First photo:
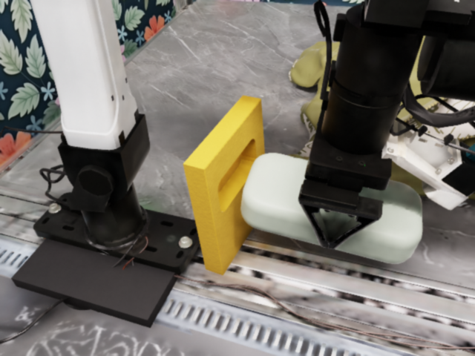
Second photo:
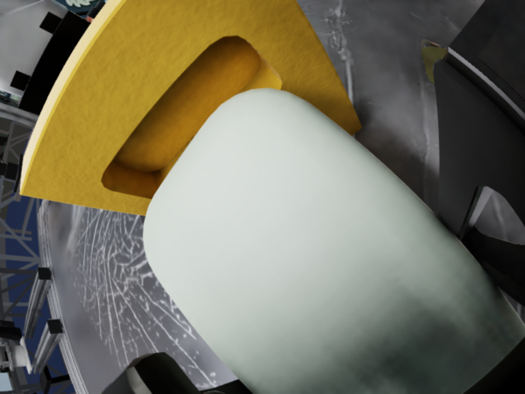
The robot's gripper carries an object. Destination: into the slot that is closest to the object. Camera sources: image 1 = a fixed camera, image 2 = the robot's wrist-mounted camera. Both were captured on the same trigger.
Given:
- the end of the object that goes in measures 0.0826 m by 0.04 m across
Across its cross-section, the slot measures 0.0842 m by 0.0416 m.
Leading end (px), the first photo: (246, 184)
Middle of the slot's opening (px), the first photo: (238, 174)
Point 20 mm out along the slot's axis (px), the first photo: (256, 179)
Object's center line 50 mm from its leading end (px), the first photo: (294, 196)
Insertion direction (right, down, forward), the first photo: [-0.89, -0.24, 0.39]
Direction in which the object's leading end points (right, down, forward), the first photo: [-0.96, -0.24, 0.13]
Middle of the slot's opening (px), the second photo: (186, 133)
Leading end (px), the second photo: (202, 161)
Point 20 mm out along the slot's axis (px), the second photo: (202, 170)
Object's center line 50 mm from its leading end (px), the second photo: (288, 254)
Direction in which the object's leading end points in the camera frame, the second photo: [-0.66, -0.68, 0.31]
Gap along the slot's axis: 10 mm
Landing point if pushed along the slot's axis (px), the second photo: (195, 144)
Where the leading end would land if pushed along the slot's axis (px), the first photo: (238, 182)
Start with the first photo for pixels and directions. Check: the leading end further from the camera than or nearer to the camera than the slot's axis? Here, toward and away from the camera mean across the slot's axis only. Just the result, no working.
Further
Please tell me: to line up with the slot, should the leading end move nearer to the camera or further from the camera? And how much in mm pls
Nearer, 4 mm
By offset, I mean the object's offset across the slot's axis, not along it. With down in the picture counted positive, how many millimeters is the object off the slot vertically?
8 mm
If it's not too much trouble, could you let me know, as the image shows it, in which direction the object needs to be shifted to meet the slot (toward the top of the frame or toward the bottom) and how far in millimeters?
Toward the top of the frame, 8 mm
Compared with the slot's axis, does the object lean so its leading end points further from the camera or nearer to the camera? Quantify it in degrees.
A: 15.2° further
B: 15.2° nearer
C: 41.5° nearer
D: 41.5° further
B
